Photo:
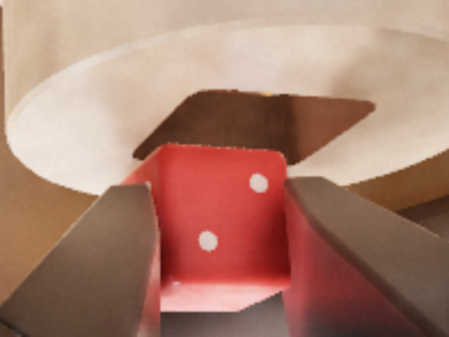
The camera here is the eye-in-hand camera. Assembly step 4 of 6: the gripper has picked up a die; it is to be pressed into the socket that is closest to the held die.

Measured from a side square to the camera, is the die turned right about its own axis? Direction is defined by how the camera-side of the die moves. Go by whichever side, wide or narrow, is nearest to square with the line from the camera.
yes
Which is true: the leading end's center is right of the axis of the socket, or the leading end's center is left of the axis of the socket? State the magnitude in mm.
5.4 mm left
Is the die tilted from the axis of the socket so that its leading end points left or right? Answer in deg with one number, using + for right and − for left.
0
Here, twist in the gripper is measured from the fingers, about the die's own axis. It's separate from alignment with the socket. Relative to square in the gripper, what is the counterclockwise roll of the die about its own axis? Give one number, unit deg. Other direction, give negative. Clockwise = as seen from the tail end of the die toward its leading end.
-20
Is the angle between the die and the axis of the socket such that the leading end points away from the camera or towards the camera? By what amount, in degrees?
0°
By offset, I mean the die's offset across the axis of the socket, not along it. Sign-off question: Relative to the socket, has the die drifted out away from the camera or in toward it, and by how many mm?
Out away from the camera, 6.3 mm
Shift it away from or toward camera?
Toward
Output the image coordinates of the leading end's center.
(197, 165)
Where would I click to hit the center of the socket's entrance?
(248, 132)
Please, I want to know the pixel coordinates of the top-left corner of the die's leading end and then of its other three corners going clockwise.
(110, 182), (160, 137), (291, 146), (229, 189)
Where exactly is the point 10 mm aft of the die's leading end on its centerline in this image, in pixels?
(205, 259)
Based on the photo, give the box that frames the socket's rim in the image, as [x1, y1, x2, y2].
[124, 87, 388, 169]
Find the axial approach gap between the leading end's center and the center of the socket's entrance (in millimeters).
0.7
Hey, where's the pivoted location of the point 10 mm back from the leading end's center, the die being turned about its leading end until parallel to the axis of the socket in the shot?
(205, 259)
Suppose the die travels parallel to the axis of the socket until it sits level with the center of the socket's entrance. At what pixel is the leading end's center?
(196, 158)
